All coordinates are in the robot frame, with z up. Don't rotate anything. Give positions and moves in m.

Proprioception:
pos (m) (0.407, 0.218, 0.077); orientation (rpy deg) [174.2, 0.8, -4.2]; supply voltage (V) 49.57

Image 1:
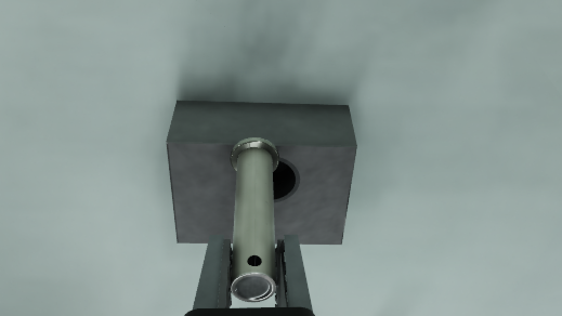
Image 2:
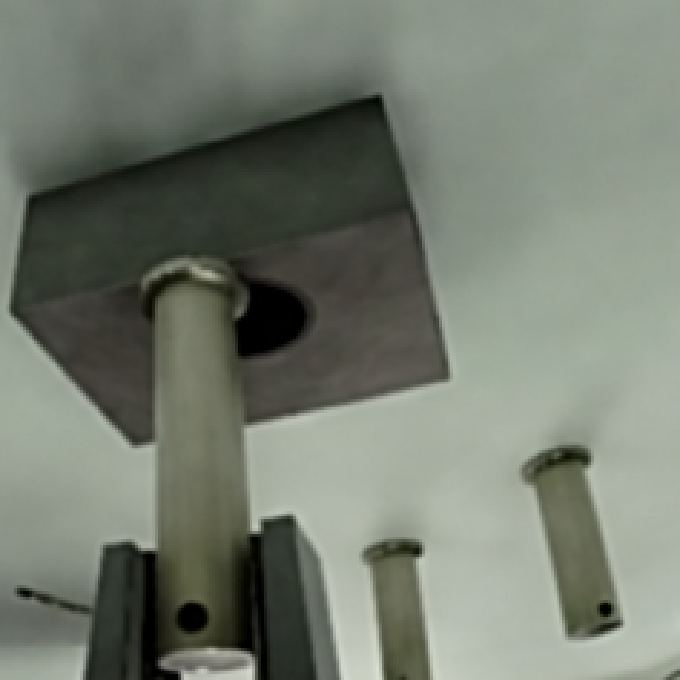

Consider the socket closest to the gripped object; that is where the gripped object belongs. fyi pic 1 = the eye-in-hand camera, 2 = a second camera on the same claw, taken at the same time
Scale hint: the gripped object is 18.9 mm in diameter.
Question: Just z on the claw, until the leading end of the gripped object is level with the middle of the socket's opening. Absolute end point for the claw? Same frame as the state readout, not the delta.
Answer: (0.407, 0.218, 0.077)
